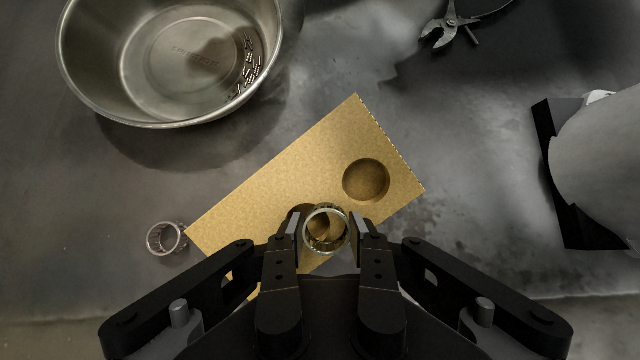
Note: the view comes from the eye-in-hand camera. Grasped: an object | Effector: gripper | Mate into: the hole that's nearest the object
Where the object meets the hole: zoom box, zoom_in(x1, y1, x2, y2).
zoom_in(240, 140, 390, 290)
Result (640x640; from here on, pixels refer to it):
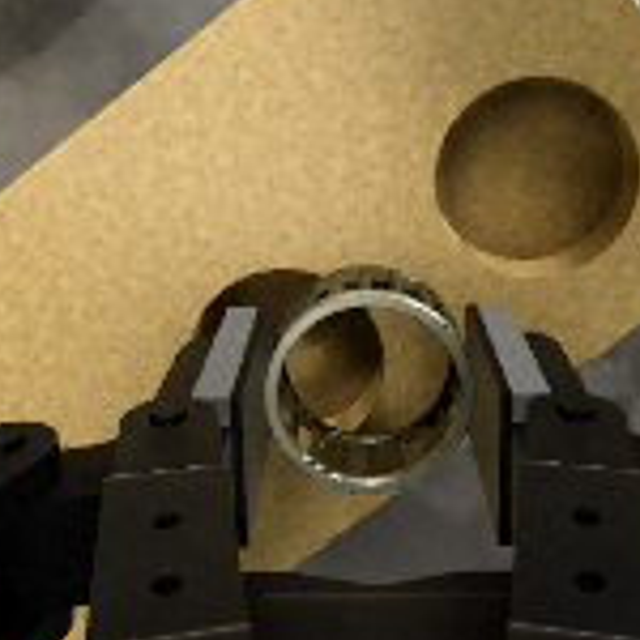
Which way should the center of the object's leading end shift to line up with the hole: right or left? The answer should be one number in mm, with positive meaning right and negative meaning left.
-14.3
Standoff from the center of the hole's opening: 1.8 mm
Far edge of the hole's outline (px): (279, 453)
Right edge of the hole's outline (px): (384, 372)
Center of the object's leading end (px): (367, 356)
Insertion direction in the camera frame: [0.02, -0.19, 0.98]
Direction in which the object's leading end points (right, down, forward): [0.02, -0.14, 0.99]
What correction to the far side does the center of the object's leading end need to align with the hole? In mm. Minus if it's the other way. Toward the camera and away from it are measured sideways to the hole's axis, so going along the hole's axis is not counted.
3.3
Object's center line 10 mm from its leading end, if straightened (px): (368, 380)
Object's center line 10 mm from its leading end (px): (368, 377)
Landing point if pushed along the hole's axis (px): (367, 352)
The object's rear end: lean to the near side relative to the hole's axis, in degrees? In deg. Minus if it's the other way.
3
